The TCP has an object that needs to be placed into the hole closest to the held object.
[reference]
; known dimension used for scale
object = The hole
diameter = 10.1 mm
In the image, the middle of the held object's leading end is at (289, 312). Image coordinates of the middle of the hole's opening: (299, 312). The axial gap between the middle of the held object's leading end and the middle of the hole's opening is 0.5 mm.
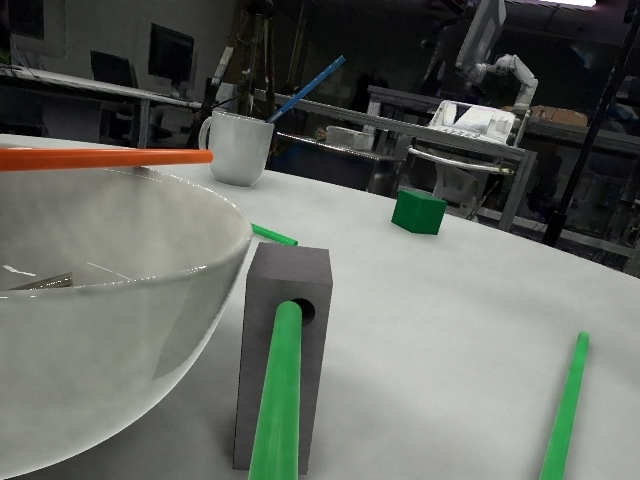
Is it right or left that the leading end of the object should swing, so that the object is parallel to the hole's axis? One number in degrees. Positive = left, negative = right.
0
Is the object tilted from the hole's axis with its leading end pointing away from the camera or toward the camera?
Away
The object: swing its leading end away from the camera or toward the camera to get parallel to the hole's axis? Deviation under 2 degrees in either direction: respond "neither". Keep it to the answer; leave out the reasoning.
Toward
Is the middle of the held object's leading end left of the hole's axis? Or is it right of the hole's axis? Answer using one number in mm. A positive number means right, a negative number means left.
-3.3
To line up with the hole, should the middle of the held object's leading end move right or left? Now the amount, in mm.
Right, 3.3 mm
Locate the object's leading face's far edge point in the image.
(288, 324)
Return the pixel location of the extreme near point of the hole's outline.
(300, 298)
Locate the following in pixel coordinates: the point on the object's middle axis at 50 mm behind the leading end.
(279, 414)
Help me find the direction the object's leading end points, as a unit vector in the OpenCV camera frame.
[-0.03, -0.25, 0.97]
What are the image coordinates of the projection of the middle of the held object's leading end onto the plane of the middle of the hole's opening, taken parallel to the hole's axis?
(289, 312)
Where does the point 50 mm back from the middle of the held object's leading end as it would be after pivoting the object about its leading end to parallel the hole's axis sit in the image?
(277, 424)
